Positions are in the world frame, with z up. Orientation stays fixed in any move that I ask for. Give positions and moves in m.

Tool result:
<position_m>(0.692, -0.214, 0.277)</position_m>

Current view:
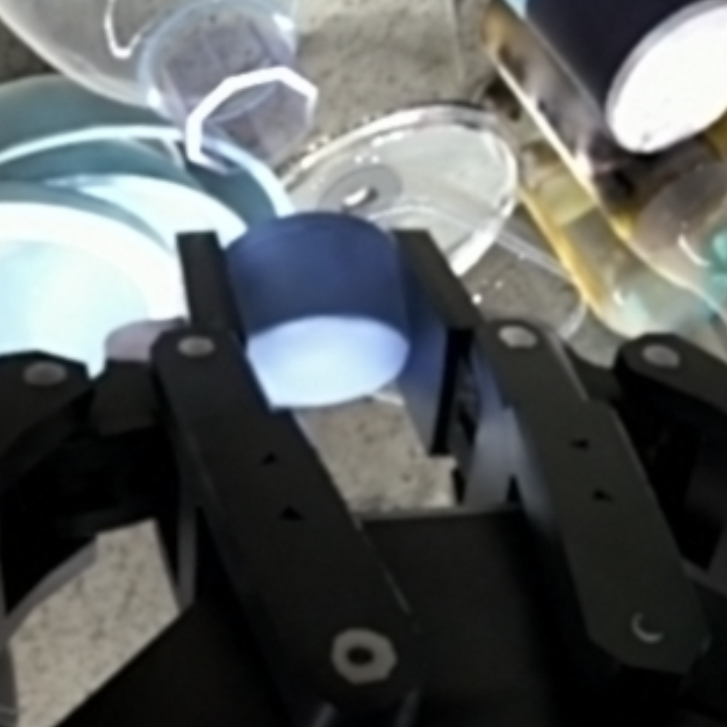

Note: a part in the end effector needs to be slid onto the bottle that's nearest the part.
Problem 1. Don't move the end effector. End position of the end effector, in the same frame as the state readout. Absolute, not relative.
(0.692, -0.214, 0.277)
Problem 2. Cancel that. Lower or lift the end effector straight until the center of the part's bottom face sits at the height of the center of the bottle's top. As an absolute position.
(0.692, -0.214, 0.251)
